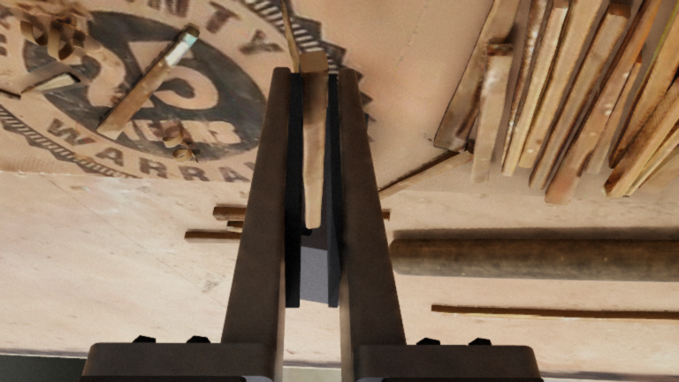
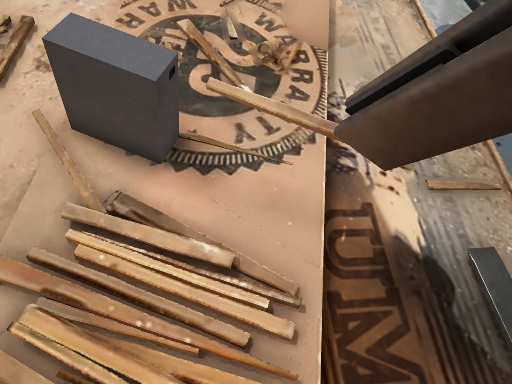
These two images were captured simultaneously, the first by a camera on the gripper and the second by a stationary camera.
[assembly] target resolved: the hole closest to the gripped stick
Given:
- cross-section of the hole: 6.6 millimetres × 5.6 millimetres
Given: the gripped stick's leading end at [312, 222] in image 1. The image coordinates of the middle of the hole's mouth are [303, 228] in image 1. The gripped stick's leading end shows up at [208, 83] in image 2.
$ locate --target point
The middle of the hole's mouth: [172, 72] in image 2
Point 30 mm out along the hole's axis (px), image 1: [301, 190]
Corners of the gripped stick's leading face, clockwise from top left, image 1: [304, 217], [318, 215], [320, 227], [306, 229]
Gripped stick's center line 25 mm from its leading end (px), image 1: [312, 188]
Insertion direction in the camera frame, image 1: [-0.02, 0.47, 0.88]
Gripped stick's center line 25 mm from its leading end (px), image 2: [259, 102]
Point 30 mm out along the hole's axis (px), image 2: [230, 94]
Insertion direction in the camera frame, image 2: [-0.93, -0.37, 0.08]
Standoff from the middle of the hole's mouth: 20.7 mm
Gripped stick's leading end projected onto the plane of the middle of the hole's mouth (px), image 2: [167, 67]
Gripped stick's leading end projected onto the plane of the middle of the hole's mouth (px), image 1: [313, 246]
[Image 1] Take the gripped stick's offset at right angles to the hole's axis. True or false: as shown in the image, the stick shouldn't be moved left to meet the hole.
False
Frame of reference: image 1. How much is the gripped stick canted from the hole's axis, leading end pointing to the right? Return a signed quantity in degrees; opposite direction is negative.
-1
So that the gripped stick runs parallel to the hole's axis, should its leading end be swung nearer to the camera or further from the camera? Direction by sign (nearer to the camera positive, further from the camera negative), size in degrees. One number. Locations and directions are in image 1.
1
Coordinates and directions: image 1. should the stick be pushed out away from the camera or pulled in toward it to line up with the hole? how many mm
pushed out away from the camera, 7.6 mm
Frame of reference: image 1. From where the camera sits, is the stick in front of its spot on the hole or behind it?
in front
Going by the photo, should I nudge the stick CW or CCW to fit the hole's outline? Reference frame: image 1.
Nudge it 20° CW.
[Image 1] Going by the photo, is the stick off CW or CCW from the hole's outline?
It's off 20° CCW.
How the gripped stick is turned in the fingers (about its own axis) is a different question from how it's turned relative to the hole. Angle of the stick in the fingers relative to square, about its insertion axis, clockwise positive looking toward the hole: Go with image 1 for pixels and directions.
-9°
